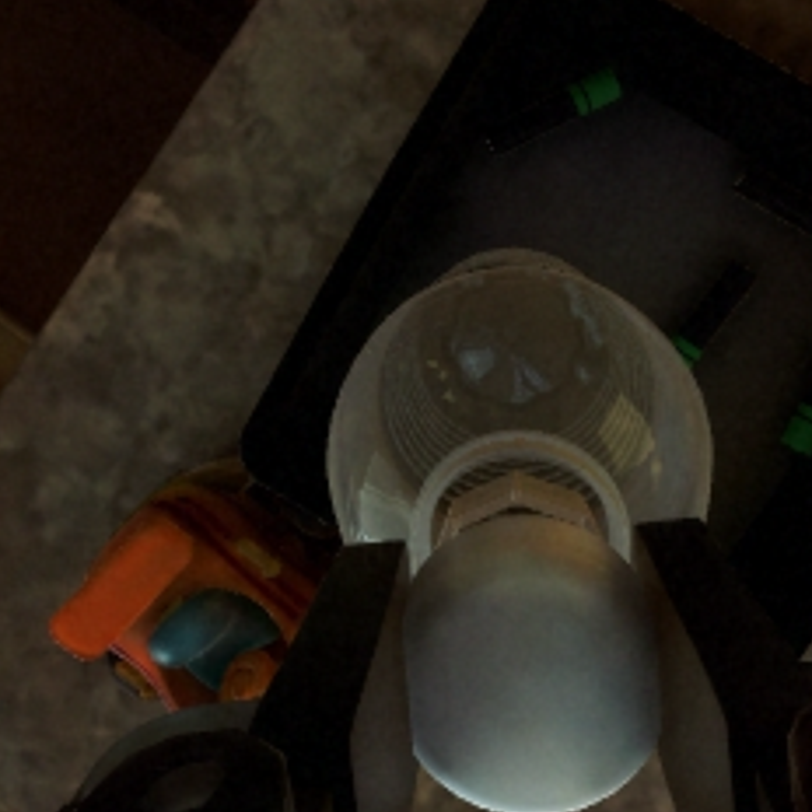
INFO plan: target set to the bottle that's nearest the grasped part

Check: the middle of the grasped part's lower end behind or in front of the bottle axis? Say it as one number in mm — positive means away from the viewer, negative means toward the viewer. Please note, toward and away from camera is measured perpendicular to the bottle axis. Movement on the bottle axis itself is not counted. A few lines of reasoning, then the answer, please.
Leading end at (525, 638), bottle at (521, 584)
Gap along the axis ≈ 6.9 mm
Pushed straight on, it lands at (524, 609)
Its miss has a component of 25.3 px away from the viewer
Scale that way ≈ 8.5 px/mm
Offset = 25.3 / 8.5 = 3.0 mm
Answer: 3.0

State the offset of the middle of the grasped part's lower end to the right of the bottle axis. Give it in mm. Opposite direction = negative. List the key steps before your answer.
Leading end at (525, 638), bottle at (521, 584)
Gap along the axis ≈ 6.9 mm
Pushed straight on, it lands at (524, 609)
Its miss has a component of 2.3 px to the right
Scale that way ≈ 8.93 px/mm
Offset = 2.3 / 8.93 = 0.3 mm
Answer: 0.3
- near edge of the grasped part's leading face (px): (520, 514)
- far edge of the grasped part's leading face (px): (530, 759)
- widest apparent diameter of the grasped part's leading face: 257 px
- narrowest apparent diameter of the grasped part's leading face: 243 px
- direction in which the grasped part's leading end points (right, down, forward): [0.05, -0.11, 0.99]
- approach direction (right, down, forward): [0.07, -0.12, 0.99]
